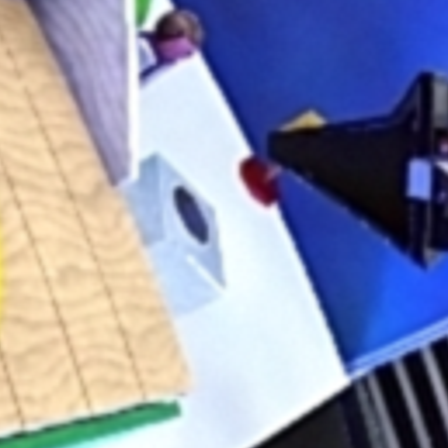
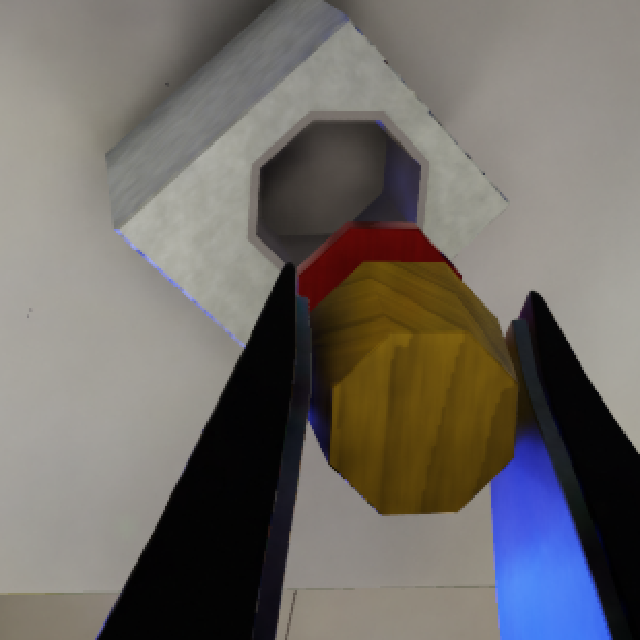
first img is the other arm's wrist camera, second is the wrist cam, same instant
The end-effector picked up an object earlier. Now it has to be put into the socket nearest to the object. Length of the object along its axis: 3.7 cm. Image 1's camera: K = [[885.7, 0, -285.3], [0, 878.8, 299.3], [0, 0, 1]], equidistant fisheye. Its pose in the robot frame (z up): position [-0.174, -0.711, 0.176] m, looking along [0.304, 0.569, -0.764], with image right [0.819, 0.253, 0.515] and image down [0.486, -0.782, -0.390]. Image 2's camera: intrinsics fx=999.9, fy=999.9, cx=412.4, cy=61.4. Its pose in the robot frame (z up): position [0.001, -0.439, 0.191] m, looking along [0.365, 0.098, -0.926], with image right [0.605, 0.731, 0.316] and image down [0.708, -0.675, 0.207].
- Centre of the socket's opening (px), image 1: (191, 214)
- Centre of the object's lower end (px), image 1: (256, 184)
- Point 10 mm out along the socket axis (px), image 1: (210, 204)
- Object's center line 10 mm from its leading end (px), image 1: (274, 170)
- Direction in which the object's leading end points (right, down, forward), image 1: [-0.33, 0.45, 0.83]
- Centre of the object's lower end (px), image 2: (376, 300)
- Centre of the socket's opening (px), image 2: (340, 200)
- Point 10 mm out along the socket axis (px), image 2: (356, 221)
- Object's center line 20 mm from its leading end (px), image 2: (398, 357)
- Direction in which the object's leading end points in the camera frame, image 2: [-0.16, -0.09, 0.98]
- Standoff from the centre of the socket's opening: 33.3 mm
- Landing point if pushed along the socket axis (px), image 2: (318, 212)
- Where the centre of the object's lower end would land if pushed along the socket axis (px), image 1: (191, 220)

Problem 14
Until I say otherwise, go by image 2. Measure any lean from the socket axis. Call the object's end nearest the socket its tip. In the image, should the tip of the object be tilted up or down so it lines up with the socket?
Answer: up

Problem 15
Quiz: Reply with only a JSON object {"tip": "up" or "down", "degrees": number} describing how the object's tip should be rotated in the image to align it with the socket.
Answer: {"tip": "up", "degrees": 7}

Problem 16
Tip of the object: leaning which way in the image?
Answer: Right

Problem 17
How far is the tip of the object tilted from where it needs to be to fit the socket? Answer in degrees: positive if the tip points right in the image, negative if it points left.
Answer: +9°

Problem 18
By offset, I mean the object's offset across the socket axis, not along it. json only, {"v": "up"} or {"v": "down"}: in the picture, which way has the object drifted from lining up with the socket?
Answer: {"v": "down"}
